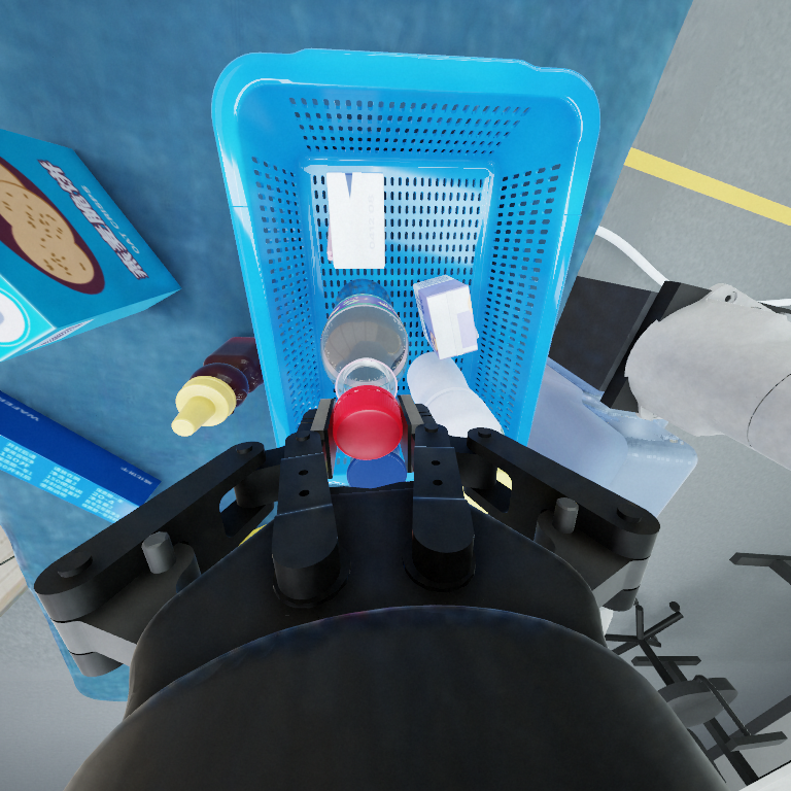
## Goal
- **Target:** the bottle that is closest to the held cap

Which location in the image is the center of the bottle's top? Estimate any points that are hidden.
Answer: x=367, y=403
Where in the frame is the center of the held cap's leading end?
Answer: x=366, y=413
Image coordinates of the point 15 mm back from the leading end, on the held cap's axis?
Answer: x=368, y=433
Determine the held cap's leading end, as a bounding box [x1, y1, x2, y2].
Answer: [333, 384, 399, 438]
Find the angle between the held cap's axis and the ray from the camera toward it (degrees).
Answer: 35 degrees
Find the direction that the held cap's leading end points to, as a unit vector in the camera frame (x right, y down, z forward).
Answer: [-0.12, -0.53, 0.84]
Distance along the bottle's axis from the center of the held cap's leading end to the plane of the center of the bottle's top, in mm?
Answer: 8 mm
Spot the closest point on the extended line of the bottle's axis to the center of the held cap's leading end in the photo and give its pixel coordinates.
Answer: x=367, y=410
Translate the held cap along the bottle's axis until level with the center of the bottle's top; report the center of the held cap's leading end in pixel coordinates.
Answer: x=366, y=405
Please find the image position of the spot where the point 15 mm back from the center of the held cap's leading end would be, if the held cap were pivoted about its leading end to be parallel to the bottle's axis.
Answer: x=367, y=430
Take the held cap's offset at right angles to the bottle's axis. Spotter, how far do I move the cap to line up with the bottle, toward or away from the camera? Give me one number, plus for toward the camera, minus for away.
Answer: +1 mm
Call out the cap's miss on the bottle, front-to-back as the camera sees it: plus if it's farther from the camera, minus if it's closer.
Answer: +1 mm
